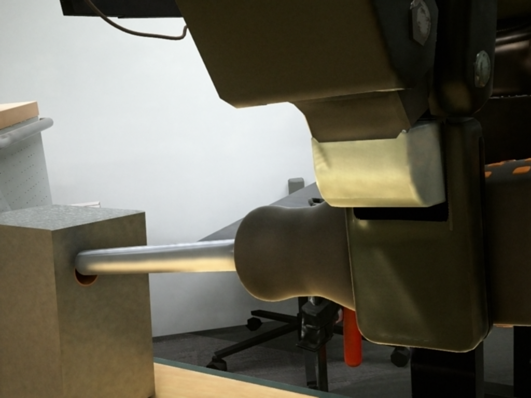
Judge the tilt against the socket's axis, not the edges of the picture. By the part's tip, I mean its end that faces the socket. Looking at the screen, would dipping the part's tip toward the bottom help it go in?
No
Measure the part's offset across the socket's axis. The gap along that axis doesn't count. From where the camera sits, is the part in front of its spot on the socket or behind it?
in front
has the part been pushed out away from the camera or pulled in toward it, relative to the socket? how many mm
pulled in toward the camera, 3.8 mm
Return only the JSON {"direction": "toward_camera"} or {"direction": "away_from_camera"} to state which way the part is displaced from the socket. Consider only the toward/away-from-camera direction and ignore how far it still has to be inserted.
{"direction": "toward_camera"}
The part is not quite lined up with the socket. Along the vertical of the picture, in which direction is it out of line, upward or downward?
Upward
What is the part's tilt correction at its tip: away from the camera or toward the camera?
The tip needs 10° toward the camera.
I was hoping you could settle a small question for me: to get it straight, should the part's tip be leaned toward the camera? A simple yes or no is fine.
Yes
